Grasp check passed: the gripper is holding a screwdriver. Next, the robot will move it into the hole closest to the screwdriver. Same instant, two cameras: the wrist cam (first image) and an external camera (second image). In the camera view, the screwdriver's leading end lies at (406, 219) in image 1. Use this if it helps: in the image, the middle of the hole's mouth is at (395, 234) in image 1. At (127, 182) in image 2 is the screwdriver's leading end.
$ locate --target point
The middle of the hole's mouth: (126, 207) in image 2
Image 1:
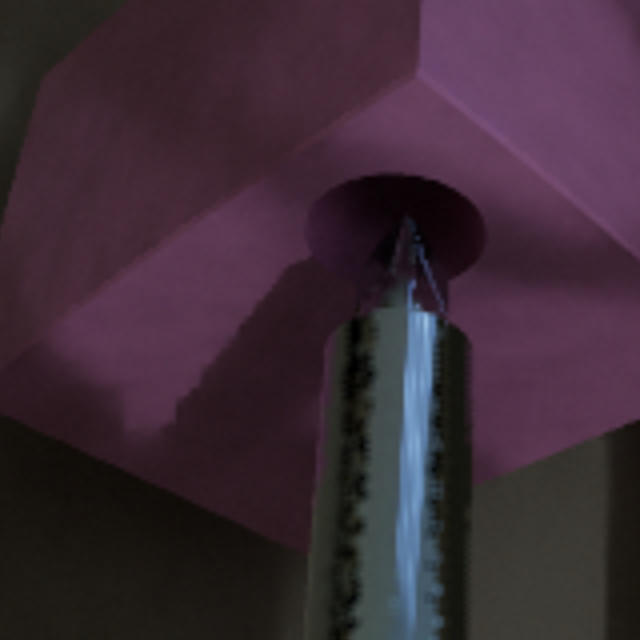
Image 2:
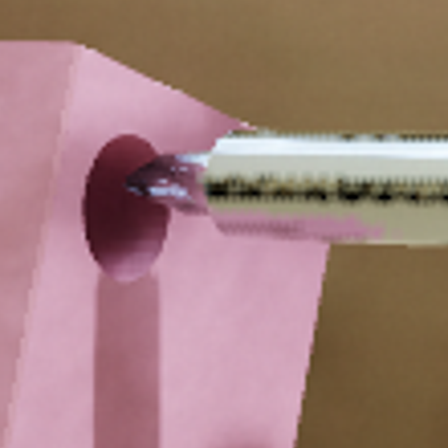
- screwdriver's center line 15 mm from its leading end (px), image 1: (397, 399)
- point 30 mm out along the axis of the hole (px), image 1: (375, 629)
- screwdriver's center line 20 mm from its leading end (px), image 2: (320, 186)
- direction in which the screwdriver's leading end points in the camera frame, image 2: [-0.85, -0.02, 0.53]
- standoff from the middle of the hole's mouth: 0.03 cm
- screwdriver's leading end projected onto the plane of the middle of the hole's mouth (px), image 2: (124, 182)
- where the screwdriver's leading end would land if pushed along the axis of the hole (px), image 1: (406, 216)

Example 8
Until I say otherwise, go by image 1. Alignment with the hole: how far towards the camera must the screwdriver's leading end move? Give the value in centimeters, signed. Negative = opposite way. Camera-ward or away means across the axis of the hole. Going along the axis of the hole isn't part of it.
-0.21

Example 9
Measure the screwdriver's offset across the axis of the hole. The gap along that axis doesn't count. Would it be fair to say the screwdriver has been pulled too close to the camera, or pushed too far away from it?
pulled
